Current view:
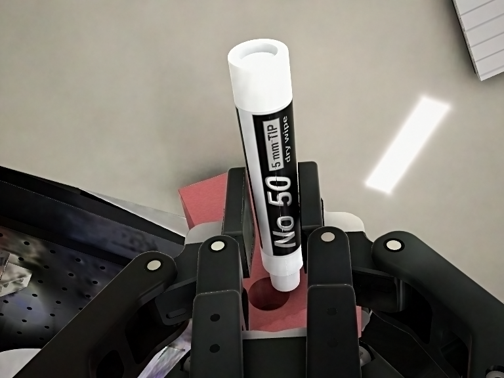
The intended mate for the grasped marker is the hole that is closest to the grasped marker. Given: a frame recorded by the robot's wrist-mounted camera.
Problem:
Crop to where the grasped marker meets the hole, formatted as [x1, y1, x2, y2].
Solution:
[230, 160, 410, 340]
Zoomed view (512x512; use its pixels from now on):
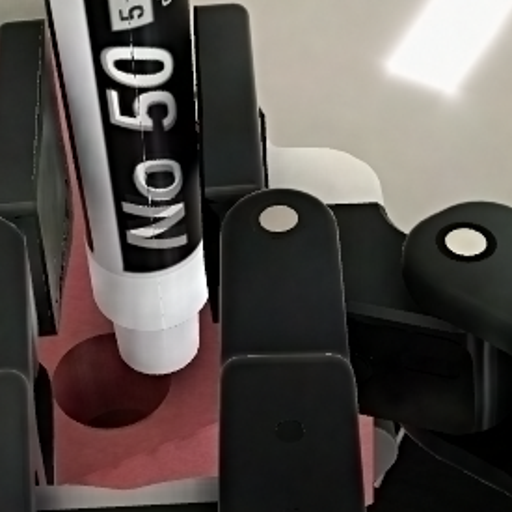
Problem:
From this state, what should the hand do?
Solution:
Move the grasped marker 7.8 mm left and 1.2 mm towards the camera. Then push it straight in.
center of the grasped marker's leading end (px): (158, 342)
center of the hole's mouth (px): (111, 379)
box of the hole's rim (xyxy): [52, 332, 171, 428]
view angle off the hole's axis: 39.2°
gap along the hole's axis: 5.3 mm
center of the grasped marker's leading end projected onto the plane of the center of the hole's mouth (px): (161, 365)
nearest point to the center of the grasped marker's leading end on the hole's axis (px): (107, 356)
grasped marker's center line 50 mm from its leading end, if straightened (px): (123, 86)
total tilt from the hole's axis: 0.8°
